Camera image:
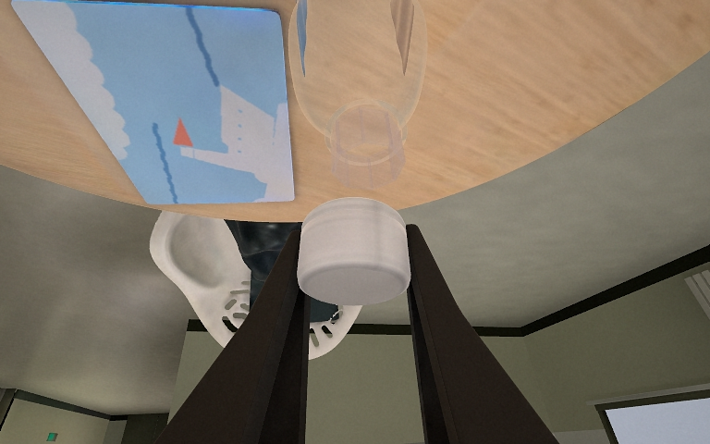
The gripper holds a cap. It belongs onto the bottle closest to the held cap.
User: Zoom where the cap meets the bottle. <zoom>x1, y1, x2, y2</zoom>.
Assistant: <zoom>250, 90, 470, 310</zoom>
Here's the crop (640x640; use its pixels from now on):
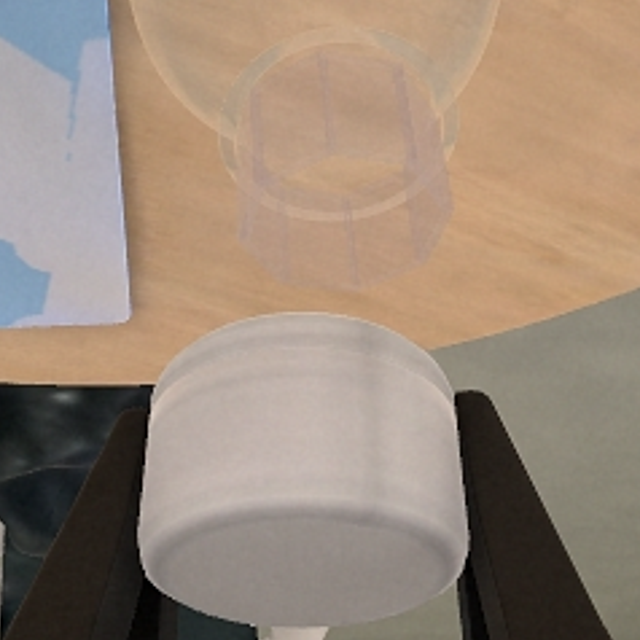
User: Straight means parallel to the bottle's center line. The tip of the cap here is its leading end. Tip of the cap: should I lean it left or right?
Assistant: Left.
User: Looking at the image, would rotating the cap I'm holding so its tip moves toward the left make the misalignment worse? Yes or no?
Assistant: No
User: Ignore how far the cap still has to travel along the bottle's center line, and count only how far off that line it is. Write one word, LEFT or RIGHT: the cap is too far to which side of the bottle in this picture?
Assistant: LEFT
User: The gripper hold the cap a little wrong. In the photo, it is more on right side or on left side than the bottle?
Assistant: Left side
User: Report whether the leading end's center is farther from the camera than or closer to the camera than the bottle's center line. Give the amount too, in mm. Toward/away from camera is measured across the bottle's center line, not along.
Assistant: closer, 2.1 mm
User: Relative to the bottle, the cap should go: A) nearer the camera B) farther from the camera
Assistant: B
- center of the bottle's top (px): (345, 225)
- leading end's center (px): (302, 391)
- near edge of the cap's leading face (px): (290, 303)
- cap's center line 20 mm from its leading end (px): (303, 562)
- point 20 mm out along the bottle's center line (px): (359, 357)
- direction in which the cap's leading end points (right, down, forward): [0.00, -0.84, 0.55]
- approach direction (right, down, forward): [-0.06, -0.84, 0.55]
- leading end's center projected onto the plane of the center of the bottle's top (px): (290, 219)
